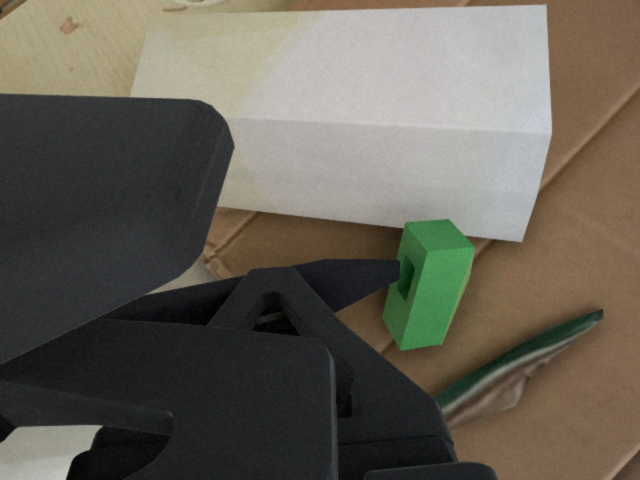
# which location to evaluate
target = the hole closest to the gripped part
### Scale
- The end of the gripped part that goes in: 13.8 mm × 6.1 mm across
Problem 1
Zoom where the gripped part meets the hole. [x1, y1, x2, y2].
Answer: [310, 200, 450, 340]
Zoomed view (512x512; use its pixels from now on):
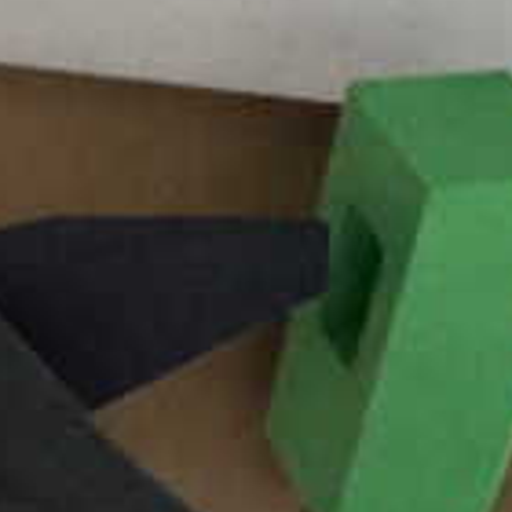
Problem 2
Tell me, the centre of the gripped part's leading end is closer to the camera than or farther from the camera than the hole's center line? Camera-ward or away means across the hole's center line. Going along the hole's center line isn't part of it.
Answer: Closer
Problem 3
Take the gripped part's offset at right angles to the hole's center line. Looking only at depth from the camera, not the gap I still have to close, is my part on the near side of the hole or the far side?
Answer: It's on the near side.
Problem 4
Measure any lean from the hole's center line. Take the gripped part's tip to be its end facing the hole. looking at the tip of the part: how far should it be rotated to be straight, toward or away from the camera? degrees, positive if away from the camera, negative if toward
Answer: +3.6°
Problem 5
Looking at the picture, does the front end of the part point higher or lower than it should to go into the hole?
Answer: higher
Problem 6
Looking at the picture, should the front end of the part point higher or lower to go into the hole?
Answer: lower
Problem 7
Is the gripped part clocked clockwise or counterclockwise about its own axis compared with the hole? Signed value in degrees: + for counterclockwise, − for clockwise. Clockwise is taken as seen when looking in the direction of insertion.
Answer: +6.2
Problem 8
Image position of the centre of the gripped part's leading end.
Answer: [327, 253]
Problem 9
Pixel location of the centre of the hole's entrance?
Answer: [349, 287]
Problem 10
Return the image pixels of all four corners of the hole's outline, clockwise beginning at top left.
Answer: [348, 197], [385, 248], [350, 375], [316, 322]
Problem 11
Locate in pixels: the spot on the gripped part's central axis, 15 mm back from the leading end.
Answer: [185, 288]
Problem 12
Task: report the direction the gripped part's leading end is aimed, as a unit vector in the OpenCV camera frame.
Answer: [0.95, -0.21, 0.25]
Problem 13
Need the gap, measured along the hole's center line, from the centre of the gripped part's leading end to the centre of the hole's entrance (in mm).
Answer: 3
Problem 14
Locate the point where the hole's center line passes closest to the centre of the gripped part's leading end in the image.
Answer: [324, 290]
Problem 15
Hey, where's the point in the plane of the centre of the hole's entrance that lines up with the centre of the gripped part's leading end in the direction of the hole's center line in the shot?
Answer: [352, 250]
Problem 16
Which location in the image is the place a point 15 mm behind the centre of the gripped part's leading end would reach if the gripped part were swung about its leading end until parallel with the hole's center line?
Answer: [185, 268]
